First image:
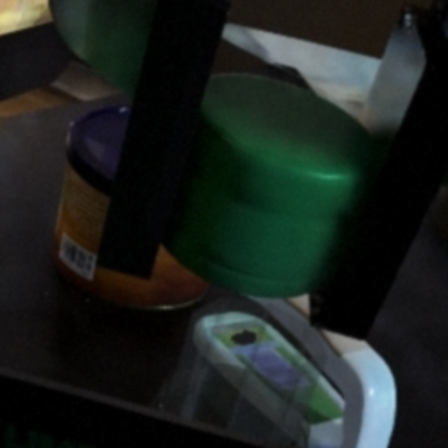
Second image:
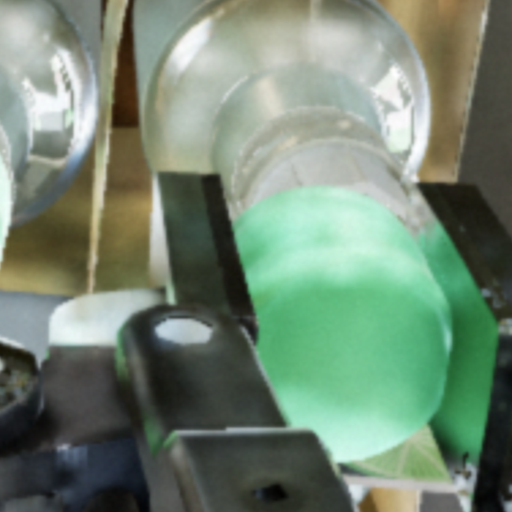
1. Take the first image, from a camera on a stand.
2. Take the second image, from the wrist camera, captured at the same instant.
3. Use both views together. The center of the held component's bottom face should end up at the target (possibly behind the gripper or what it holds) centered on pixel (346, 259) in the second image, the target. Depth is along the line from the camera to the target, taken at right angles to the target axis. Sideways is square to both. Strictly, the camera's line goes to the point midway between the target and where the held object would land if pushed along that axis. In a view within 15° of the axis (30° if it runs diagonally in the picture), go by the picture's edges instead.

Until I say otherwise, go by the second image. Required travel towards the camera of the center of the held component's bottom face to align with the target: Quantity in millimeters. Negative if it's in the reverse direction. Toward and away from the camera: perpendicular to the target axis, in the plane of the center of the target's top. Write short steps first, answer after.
The second image: leading end at [310, 285], target at [346, 259]
The first image: leading end at [241, 242], target at [259, 334]
Let g be the gap along the axis, d the offset away from the second image's camera, and s the offset to the right in the second image
s ≈ -5.0 mm
In the second image it looks 1.2 mm out along the axis: 0.38 g + 0.93 d + 0.03 s = 1.2
In the first image it looks 11.1 mm out along the axis: 0.87 g - 0.41 d + 0.28 s = 11.1
Solving: g = 12.6 mm, d = -3.7 mm
Answer: -3.7
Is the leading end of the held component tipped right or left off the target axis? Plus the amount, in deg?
0°
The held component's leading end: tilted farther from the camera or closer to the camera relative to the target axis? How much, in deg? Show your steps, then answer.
Leading end at [310, 285]
10 mm back along its center line: [325, 326]
If it were straight, that would be at [322, 318]
The difference has a component of 9.2 px farther from the camera
At about 8.46 px/mm, that's 9.2 / 8.46 = 1.1 mm
Its back end leans asin(1.1 / 10) = 6° that way, so its leading end points closer to the camera
Answer: closer, 6°
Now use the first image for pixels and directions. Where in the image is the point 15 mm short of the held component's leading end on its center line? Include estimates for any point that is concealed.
[277, 144]
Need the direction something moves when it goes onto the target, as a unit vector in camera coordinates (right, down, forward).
[-0.23, 0.79, 0.57]
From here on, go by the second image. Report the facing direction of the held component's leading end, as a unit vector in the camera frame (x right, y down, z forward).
[-0.02, -0.42, 0.91]
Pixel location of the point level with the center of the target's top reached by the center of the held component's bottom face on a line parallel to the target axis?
[297, 247]
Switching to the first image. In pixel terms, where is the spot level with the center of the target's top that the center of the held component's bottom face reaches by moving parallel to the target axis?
[218, 320]
